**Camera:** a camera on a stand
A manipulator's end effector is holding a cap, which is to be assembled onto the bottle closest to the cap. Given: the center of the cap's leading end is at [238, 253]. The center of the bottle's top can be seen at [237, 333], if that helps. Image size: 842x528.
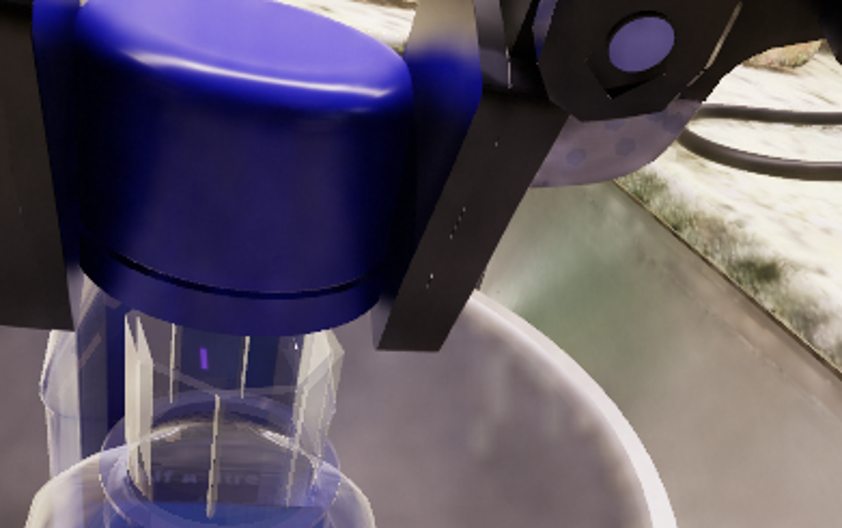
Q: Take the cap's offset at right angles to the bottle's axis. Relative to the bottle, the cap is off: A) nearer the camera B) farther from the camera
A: A
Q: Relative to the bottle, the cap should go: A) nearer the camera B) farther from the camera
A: B
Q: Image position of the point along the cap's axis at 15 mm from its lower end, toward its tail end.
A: [249, 112]
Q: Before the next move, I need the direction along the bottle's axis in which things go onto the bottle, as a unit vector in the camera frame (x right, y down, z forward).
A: [-0.25, 0.76, 0.60]
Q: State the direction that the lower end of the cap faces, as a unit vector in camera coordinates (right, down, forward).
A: [-0.23, 0.77, 0.59]
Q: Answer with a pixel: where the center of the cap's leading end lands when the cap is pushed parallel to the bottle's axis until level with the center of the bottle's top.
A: [227, 365]
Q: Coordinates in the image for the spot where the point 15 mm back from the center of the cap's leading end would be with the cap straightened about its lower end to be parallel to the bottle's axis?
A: [251, 113]
